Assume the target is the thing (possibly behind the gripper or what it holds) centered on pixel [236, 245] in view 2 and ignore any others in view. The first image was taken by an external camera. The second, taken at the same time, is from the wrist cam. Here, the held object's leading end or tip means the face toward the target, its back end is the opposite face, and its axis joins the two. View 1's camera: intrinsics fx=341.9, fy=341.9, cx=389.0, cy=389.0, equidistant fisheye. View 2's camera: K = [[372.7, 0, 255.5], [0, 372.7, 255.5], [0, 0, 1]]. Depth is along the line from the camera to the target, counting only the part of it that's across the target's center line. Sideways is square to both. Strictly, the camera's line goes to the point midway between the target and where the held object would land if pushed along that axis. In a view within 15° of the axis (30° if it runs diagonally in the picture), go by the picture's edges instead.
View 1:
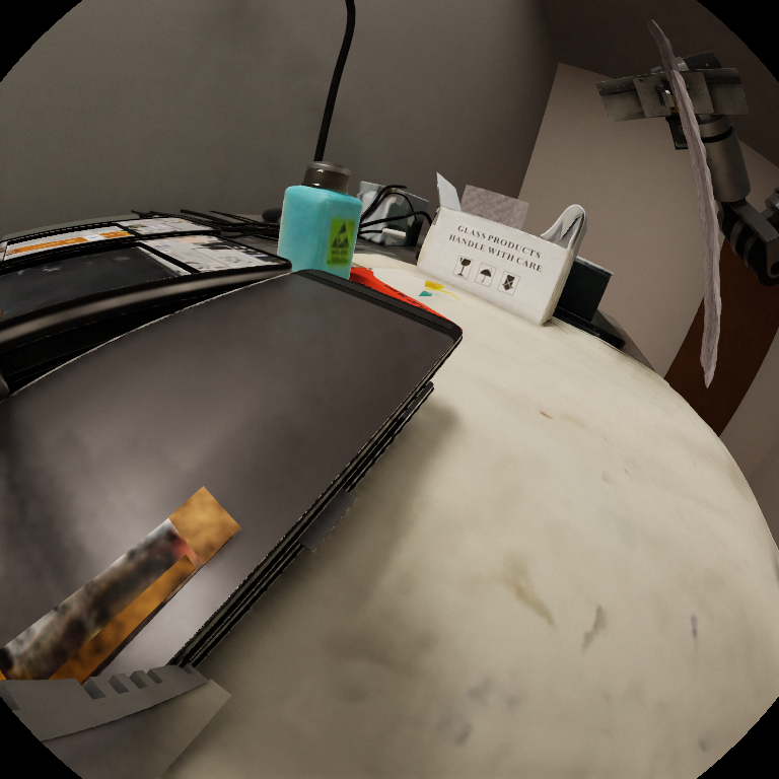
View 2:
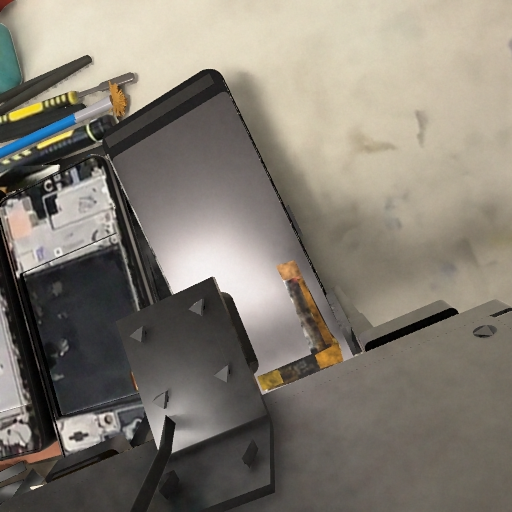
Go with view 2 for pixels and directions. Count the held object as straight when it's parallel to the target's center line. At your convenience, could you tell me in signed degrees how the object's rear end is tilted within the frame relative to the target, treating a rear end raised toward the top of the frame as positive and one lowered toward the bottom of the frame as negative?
-5°

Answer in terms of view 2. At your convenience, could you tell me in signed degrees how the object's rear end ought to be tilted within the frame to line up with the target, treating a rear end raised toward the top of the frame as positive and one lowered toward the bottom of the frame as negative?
+5°

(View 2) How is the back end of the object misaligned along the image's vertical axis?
Tilted down

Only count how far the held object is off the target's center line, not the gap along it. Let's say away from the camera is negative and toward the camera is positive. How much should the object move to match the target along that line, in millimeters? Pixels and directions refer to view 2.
+4 mm

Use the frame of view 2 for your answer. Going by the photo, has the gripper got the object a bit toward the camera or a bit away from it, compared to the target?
A bit away from the camera, 4 mm.

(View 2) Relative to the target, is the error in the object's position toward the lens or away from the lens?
Away from the lens

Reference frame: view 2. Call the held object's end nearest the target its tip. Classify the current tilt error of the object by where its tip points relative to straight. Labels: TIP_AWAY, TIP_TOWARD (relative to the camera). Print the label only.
TIP_AWAY

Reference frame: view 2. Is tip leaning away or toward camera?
away

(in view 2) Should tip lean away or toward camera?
toward
